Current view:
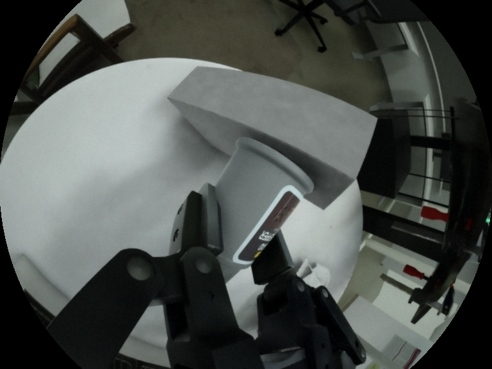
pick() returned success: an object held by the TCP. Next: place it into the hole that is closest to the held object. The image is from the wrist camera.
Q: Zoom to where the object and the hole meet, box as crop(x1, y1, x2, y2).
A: crop(150, 70, 410, 330)
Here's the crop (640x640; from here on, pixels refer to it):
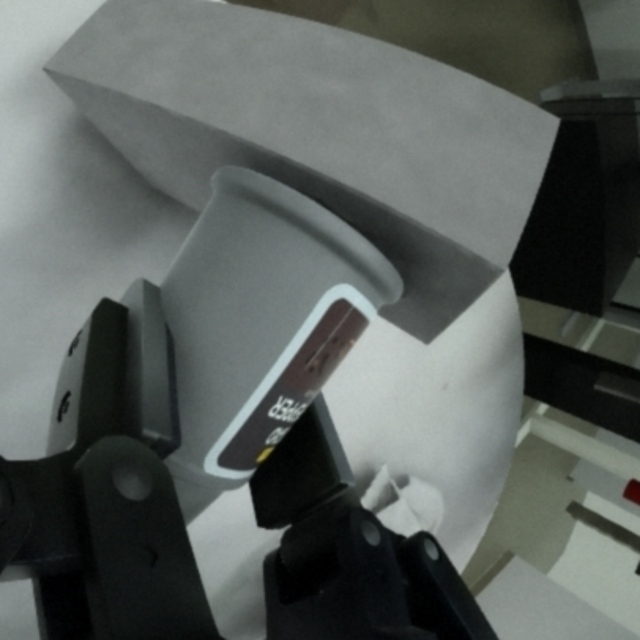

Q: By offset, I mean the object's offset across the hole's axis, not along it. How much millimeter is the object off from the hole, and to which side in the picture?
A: 5.0 mm to the left

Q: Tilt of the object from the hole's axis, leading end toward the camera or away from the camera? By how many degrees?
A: 6° toward

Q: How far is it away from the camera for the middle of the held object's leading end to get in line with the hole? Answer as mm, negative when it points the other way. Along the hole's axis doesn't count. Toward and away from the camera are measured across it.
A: 13.1

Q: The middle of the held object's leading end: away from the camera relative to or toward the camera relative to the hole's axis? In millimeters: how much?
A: 13.1 mm toward
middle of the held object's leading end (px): (311, 229)
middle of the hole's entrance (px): (329, 244)
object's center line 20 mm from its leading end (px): (256, 310)
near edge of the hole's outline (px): (350, 216)
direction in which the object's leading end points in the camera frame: [0.57, -0.82, -0.02]
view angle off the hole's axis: 74°
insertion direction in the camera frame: [0.56, -0.82, 0.09]
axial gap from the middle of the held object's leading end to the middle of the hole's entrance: 3.2 mm
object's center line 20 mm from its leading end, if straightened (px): (257, 310)
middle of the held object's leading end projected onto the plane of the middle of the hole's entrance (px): (319, 216)
